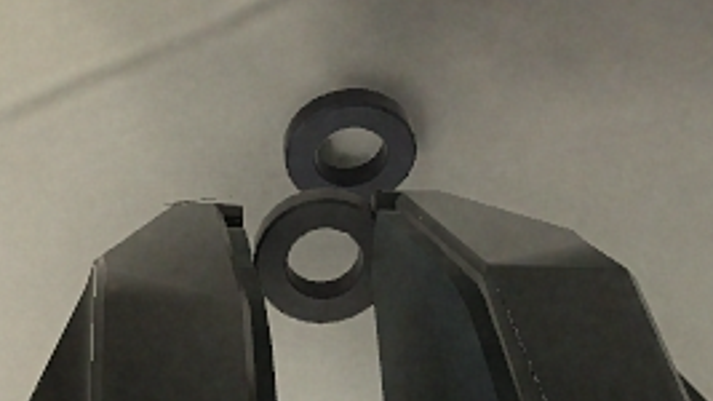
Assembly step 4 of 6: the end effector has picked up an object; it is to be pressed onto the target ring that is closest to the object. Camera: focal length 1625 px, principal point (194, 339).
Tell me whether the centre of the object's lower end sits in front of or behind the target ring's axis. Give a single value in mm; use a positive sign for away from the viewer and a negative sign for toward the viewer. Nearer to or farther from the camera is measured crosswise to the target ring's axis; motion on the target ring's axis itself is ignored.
0.1

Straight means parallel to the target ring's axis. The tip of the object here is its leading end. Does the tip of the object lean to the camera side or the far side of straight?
It leans to the far side, by 14°.

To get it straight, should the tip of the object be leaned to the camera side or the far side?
Lean it 14° to the camera side.

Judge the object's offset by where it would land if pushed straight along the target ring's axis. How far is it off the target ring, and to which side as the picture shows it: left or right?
3.0 mm to the left

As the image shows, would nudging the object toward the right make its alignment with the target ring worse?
No

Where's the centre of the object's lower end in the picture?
(321, 249)

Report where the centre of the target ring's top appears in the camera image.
(350, 157)

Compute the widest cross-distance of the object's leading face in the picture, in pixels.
141 px

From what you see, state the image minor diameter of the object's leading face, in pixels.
123 px

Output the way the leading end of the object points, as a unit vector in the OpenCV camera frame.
[-0.02, -0.51, 0.86]

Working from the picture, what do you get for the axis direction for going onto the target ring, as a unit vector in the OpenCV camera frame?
[-0.04, -0.70, 0.71]

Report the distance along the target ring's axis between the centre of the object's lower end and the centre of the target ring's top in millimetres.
9.0 mm

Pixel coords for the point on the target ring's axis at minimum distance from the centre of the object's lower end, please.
(365, 241)

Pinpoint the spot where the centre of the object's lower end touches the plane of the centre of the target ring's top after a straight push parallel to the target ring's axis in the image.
(309, 165)

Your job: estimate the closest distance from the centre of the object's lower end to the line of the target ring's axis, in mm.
3.0 mm
